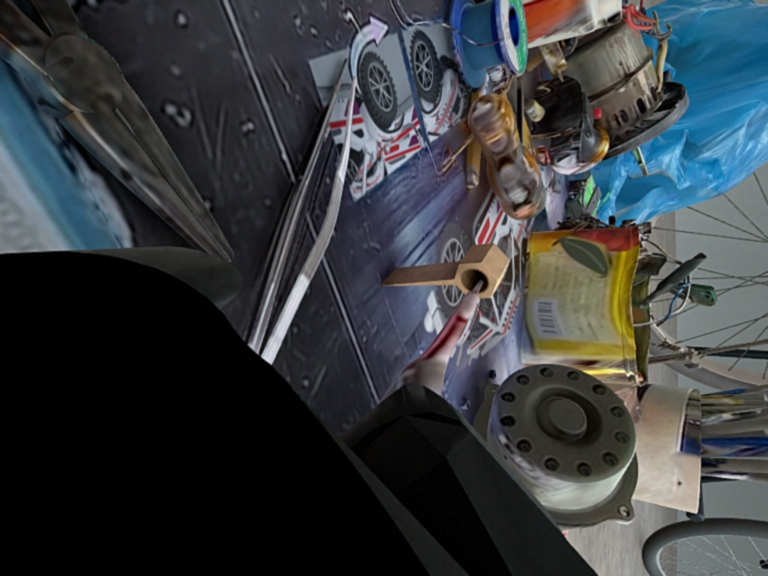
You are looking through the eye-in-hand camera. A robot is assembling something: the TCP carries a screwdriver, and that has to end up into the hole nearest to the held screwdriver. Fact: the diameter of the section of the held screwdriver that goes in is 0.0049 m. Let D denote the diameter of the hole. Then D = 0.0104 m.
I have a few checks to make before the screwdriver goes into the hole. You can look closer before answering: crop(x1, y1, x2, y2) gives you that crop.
crop(440, 240, 540, 340)
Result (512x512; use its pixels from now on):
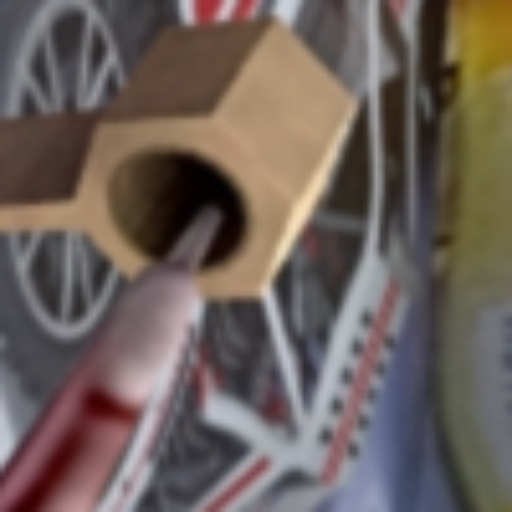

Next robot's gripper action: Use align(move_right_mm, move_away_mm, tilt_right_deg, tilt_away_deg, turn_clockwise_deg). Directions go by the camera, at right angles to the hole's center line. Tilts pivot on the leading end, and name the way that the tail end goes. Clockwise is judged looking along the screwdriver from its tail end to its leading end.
align(-2.2, 2.0, -1, 0, 0)

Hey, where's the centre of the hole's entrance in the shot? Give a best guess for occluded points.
x=179, y=211

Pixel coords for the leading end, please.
x=212, y=212

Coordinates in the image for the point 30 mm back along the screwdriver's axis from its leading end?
x=77, y=440

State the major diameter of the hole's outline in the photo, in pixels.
137 px

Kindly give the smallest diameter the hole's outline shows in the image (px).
109 px

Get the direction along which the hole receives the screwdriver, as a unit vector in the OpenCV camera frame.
[0.46, -0.52, 0.72]

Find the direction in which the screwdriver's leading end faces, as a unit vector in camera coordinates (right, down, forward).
[0.45, -0.52, 0.73]

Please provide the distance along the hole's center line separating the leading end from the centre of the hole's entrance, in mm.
0.6 mm

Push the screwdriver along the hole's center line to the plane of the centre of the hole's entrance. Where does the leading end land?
x=214, y=208
